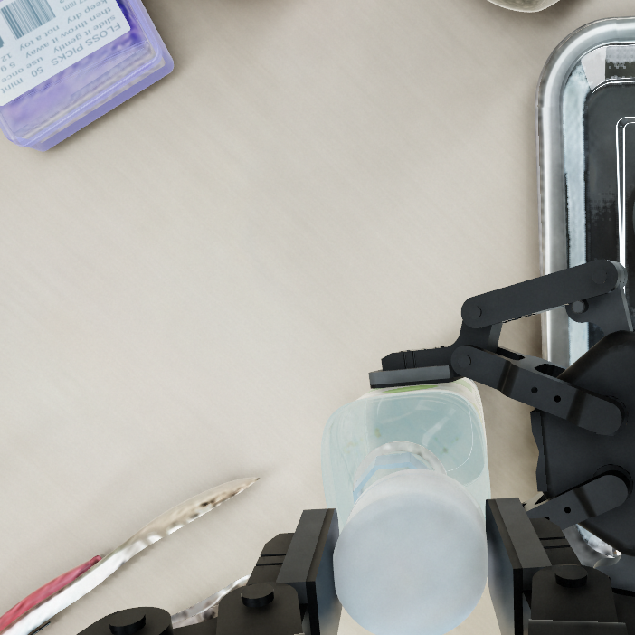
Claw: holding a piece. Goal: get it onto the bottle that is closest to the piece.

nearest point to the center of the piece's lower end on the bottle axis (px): [393, 566]

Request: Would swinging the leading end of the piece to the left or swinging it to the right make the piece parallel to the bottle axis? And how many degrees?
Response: right, 1 deg

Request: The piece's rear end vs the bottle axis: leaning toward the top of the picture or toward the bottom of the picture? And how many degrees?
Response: down, 2 deg
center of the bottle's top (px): [397, 504]

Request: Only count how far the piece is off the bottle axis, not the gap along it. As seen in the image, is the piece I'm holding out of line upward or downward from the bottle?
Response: upward

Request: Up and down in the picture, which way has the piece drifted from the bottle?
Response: Up
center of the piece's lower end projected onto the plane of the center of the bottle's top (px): [414, 482]
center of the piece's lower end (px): [416, 537]

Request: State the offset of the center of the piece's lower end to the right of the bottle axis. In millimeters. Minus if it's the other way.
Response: 5.3

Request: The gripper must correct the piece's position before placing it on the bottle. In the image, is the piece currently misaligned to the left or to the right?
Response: To the right
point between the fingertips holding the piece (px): [414, 557]

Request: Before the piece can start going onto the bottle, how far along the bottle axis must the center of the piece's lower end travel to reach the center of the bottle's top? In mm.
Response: Can't tell exactly from nearly end-on: probably 51 to 75 mm. A side view would help.
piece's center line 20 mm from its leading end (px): [418, 570]
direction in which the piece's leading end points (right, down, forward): [-0.03, -0.18, 0.98]
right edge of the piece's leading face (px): [487, 536]
